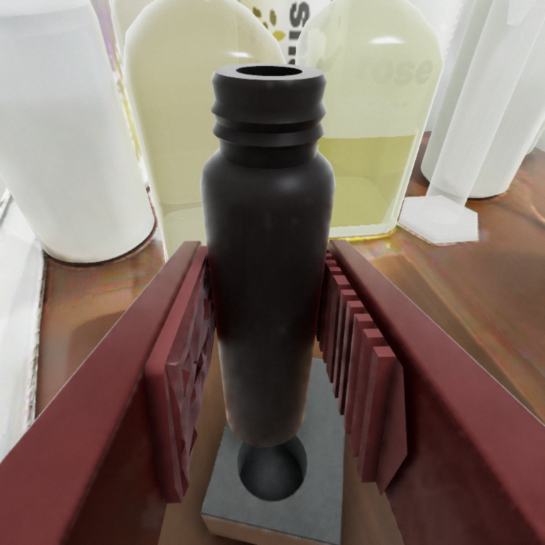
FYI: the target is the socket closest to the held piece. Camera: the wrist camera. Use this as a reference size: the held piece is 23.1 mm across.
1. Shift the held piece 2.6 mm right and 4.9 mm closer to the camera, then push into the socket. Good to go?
Not yet. Tilt the held piece's rear end 7° closer to the camera, pivoting on its leading end. Then make that move, and slide it straight in.

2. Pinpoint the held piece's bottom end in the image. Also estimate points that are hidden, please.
(265, 410)

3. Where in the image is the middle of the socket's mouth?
(272, 460)

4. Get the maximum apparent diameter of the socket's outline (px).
76

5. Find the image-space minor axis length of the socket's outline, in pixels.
70

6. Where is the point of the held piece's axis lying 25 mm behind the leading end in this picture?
(266, 355)

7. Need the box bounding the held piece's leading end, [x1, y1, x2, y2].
[226, 377, 304, 449]

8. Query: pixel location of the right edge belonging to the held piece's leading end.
(304, 411)

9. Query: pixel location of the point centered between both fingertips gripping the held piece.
(265, 287)

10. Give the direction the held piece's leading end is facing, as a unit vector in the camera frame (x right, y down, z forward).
[-0.02, 0.79, 0.61]

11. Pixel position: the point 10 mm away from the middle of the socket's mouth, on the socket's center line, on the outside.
(272, 449)

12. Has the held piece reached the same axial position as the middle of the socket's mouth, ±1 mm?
No

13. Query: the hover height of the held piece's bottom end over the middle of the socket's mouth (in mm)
27.5

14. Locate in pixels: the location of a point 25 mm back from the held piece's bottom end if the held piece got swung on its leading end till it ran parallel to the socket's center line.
(265, 365)

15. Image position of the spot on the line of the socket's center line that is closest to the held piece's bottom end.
(273, 427)

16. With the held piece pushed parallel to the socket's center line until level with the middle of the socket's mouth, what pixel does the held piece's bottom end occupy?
(265, 445)

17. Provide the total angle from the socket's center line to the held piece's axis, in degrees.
7
